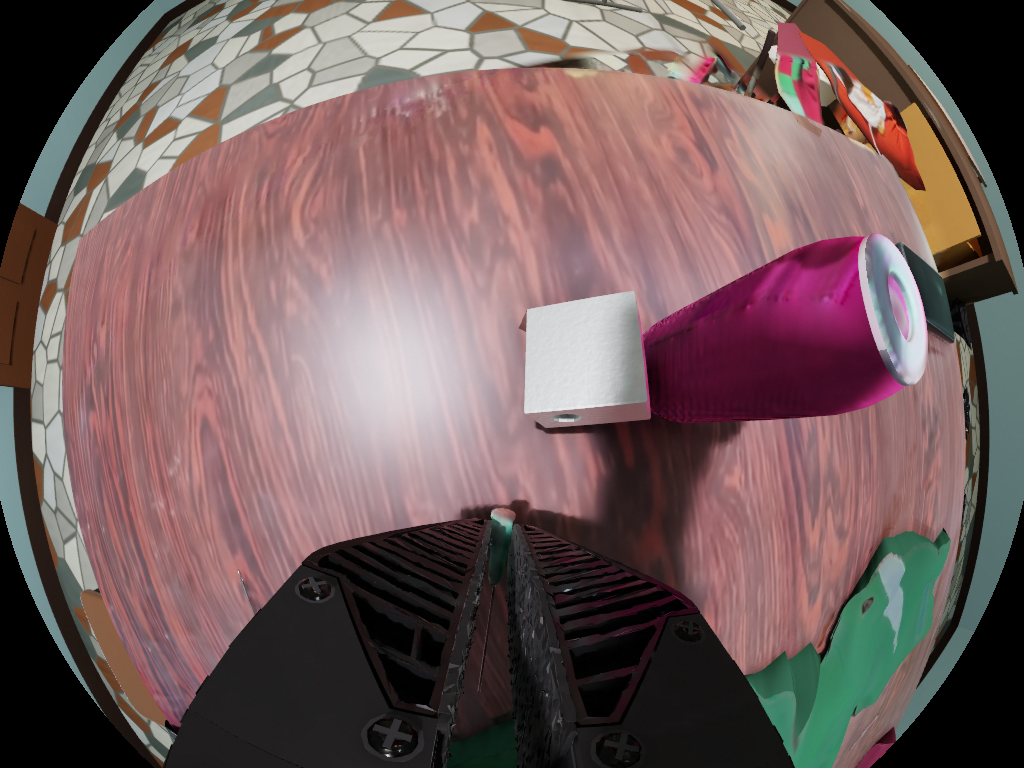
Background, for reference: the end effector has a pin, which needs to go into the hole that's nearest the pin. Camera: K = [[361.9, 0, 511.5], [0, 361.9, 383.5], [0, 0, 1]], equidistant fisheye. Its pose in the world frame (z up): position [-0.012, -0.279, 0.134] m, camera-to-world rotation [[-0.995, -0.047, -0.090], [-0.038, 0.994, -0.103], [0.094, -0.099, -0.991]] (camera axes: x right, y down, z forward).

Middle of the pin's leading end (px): (503, 513)
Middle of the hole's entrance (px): (566, 418)
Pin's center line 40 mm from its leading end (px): (484, 657)
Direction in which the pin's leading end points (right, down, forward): [0.10, -0.68, 0.73]
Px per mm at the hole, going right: 3.4
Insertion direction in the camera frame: [0.04, -0.94, 0.35]
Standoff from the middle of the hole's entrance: 28.2 mm
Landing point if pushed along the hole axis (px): (507, 416)

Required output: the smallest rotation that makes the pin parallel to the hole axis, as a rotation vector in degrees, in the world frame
[-26, -1, 6]

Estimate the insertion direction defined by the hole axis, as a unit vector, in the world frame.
[-0.03, -0.97, -0.25]

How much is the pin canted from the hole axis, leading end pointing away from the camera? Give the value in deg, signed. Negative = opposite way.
+27

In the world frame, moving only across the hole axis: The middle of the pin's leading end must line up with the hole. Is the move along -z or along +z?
+z
